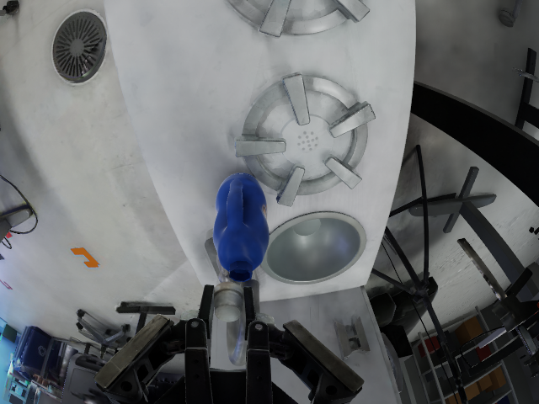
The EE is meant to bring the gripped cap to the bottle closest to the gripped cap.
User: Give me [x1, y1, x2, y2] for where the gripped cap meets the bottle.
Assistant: [190, 240, 290, 340]
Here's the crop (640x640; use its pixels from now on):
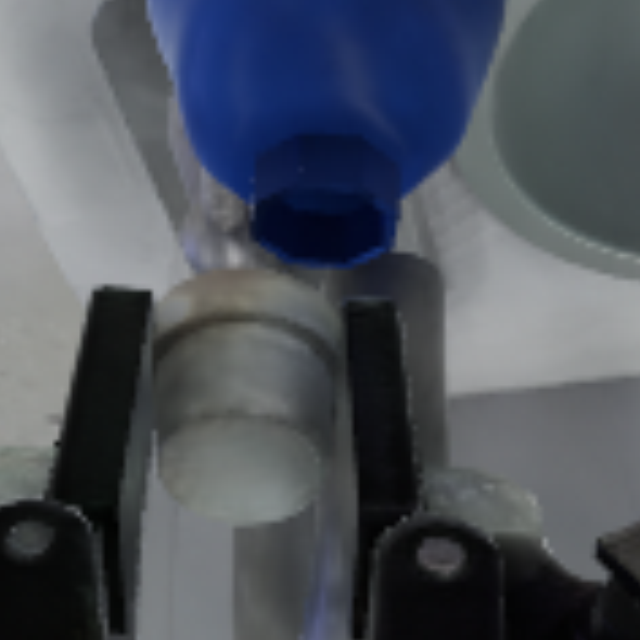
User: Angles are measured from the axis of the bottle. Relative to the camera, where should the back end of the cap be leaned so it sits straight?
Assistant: Away from the camera
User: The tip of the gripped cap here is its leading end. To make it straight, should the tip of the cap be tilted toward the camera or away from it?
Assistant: The tip should be tilted 20° toward the camera.
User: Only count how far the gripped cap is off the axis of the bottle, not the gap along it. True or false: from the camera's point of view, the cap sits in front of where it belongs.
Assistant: False
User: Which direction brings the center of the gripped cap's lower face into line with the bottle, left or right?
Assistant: right
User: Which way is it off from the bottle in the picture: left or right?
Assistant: Left
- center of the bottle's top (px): [324, 227]
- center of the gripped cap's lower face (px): [245, 342]
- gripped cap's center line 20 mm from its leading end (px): [240, 450]
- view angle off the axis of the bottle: 55°
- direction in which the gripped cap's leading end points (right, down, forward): [-0.11, -0.30, 0.95]
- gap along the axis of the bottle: 1.5 cm
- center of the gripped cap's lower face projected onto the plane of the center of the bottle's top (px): [249, 247]
